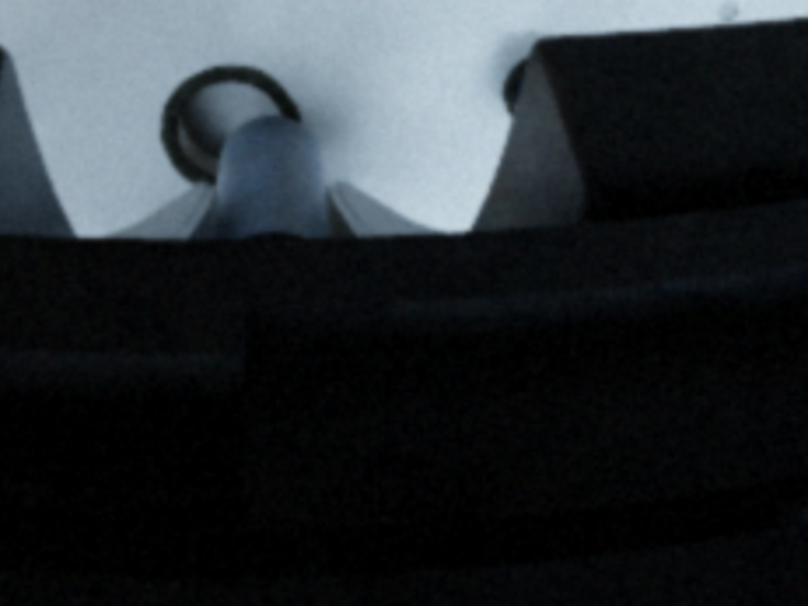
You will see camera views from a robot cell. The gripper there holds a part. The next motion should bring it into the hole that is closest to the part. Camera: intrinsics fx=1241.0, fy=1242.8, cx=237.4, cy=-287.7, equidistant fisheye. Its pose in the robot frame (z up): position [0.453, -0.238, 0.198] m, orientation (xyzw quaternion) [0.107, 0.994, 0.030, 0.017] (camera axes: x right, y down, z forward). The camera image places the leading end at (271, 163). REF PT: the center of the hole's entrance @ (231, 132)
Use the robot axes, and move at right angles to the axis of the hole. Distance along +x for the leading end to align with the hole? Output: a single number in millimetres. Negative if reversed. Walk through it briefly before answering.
Move right ≈ -6.5 mm, along [-0.97, 0.25, 0.00]
Move farther from the camera ≈ -3.4 mm, along [0.25, 0.97, 0.00]
x: -6.5 × -0.97 + -3.4 × 0.25 = 5.5 mm
Answer: 5.5
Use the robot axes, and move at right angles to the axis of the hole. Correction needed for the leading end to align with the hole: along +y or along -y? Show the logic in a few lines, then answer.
Move right ≈ -6.5 mm, along [-0.97, 0.25, 0.00]
Move farther from the camera ≈ -3.4 mm, along [0.25, 0.97, 0.00]
y: -6.5 × 0.25 + -3.4 × 0.97 = -4.9 mm
Answer: -y
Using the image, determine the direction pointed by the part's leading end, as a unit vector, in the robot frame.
[0.03, 0.10, -0.99]
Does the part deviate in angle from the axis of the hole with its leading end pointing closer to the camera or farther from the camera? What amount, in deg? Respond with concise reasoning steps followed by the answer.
Leading end at (271, 163)
30 mm back along its center line: (272, 234)
If it were straight, that would be at (271, 254)
The difference has a component of 19.7 px closer to the camera
At about 6.53 px/mm, that's 19.7 / 6.53 = 3.0 mm
Its rear end leans asin(3.0 / 30) = 6° that way, so its leading end points farther from the camera
Answer: 6° farther
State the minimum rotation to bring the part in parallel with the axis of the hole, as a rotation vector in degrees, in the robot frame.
[-6, 1, 0]
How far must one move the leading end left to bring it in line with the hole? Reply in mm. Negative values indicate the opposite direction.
6.5
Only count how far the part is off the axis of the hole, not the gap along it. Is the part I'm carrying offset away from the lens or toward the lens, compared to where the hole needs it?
It's offset away from the lens.
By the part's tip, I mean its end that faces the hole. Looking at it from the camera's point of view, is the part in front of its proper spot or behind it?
behind
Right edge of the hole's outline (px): (286, 134)
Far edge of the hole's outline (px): (229, 180)
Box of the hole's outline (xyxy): [177, 82, 285, 180]
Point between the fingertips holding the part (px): (267, 207)
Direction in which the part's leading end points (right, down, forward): [0.02, 0.04, 1.00]
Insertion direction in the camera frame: [0.03, -0.06, 1.00]
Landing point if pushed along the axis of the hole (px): (271, 153)
